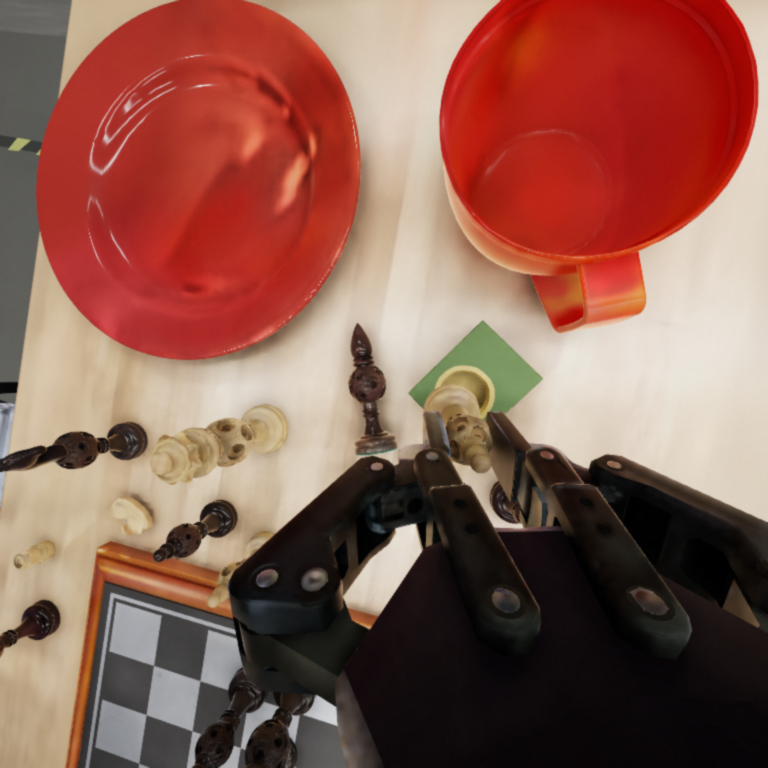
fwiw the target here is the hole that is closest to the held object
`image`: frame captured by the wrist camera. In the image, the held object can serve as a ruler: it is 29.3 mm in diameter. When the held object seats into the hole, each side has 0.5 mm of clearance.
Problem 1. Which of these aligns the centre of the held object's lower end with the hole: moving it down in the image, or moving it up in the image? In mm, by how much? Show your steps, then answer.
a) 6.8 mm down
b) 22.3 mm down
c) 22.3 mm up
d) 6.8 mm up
Leading end at (450, 409), hole at (464, 394)
Gap along the axis ≈ 28.6 mm
Pushed straight in, it lands at (449, 405)
Its miss has a component of 11.1 px down in the image
Scale that way ≈ 1.63 px/mm
Offset = 11.1 / 1.63 = 6.8 mm
=> d
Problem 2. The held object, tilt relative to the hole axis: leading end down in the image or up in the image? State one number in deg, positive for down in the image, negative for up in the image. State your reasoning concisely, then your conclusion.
Leading end at (450, 409)
50 mm back along its center line: (471, 449)
If it were straight, that would be at (454, 420)
The difference has a component of 29.0 px down in the image
At about 2.49 px/mm, that's 29.0 / 2.49 = 11.6 mm
Its rear end leans asin(11.6 / 50) = 13° that way, so its leading end points up in the image
=> -13
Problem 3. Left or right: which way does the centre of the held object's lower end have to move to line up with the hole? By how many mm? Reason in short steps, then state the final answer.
Leading end at (450, 409), hole at (464, 394)
Gap along the axis ≈ 28.6 mm
Pushed straight in, it lands at (449, 405)
Its miss has a component of 15.0 px left
Scale that way ≈ 1.66 px/mm
Offset = 15.0 / 1.66 = 9.0 mm
=> Right, 9.0 mm
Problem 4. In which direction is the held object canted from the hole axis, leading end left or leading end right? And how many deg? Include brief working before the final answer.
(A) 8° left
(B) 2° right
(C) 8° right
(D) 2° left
Leading end at (450, 409)
50 mm back along its center line: (471, 449)
If it were straight, that would be at (454, 420)
The difference has a component of 18.1 px right
At about 2.55 px/mm, that's 18.1 / 2.55 = 7.1 mm
Its rear end leans asin(7.1 / 50) = 8° that way, so its leading end points left
=> A
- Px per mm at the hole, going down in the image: 1.6
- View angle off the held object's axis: 21°
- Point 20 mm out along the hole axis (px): (466, 396)
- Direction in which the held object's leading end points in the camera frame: [0.01, -0.25, 0.97]
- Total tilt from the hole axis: 16°
